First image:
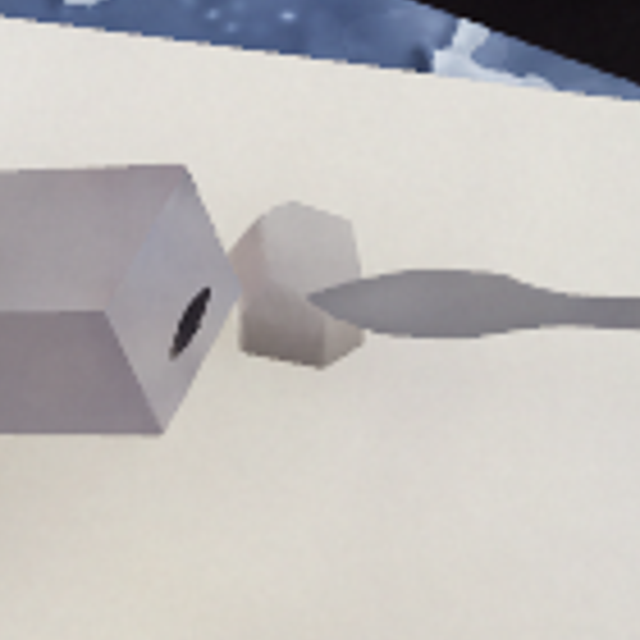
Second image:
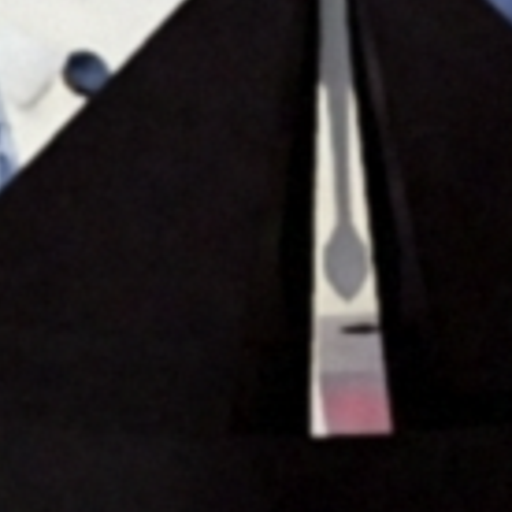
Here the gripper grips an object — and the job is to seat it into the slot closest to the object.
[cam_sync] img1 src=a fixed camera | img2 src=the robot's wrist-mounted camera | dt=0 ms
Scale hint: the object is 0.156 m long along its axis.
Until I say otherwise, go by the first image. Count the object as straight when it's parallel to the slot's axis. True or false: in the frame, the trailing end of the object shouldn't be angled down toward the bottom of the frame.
True

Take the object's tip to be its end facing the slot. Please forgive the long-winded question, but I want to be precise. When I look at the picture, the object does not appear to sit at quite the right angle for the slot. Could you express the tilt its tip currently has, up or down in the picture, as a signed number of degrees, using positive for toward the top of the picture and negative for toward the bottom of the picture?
+3.8°

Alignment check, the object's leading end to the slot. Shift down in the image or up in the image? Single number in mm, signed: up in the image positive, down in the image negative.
-1.9

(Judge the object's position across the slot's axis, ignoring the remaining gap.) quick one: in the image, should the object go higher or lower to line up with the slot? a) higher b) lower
b
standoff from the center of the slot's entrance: 9.6 mm
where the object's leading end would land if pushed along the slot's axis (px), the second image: [350, 332]
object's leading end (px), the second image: [348, 303]
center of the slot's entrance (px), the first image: [190, 322]
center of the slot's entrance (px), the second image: [362, 329]

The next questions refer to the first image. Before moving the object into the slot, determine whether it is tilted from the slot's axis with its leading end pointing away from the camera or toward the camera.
toward

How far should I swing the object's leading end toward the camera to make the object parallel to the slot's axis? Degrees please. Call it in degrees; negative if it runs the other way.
-2.3
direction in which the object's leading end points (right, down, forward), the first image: [-0.82, -0.12, 0.57]
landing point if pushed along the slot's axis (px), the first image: [196, 298]
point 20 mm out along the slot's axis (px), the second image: [357, 264]
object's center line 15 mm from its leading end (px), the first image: [492, 307]

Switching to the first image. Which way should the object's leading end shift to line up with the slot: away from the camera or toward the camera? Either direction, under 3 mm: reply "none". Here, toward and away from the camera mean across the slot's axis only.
none
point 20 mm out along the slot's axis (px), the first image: [426, 320]
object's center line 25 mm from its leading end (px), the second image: [343, 203]
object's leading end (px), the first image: [306, 296]

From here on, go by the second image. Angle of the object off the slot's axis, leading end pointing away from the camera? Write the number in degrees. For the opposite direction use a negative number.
-4.3
